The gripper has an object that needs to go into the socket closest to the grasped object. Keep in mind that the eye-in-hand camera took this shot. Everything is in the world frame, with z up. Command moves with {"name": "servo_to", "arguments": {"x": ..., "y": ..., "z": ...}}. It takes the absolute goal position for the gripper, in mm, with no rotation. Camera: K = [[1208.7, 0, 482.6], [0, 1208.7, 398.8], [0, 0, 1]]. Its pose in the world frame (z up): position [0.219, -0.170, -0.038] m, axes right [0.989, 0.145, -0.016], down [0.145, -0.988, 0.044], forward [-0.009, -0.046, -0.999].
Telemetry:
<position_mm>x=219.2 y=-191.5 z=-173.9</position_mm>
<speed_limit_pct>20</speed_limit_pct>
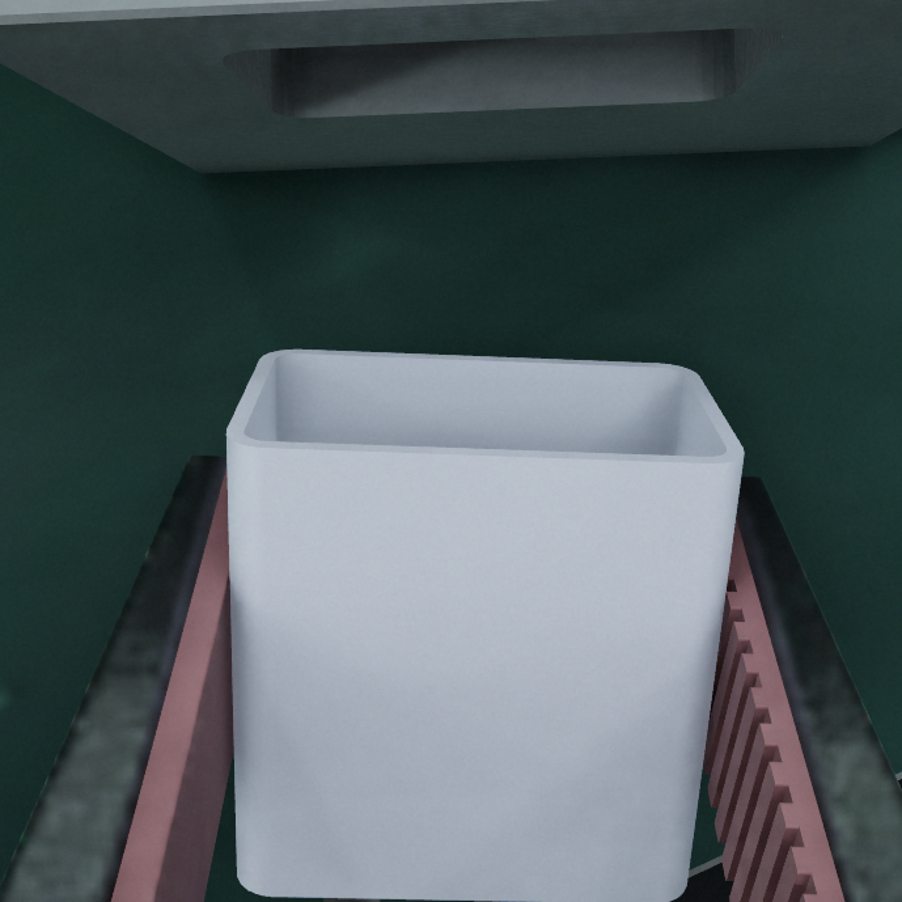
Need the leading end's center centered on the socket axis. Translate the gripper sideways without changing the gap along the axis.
{"name": "servo_to", "arguments": {"x": 222.1, "y": -191.0, "z": -174.2}}
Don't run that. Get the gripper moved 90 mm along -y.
{"name": "servo_to", "arguments": {"x": 219.2, "y": -281.5, "z": -173.9}}
